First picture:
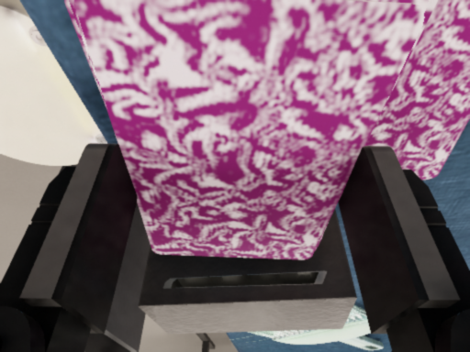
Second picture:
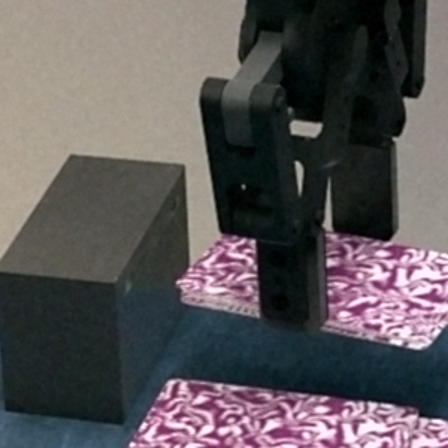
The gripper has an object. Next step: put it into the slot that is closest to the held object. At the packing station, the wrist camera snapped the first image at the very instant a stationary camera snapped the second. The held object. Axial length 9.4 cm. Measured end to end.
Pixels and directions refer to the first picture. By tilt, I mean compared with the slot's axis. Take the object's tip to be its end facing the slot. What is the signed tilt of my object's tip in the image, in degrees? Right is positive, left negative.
-8.2°
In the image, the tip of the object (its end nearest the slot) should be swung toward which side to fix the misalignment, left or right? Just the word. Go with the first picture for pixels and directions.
right
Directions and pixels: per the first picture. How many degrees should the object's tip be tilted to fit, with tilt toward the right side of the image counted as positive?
8.2°
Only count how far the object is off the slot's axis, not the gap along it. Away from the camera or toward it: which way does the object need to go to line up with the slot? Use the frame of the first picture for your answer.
toward
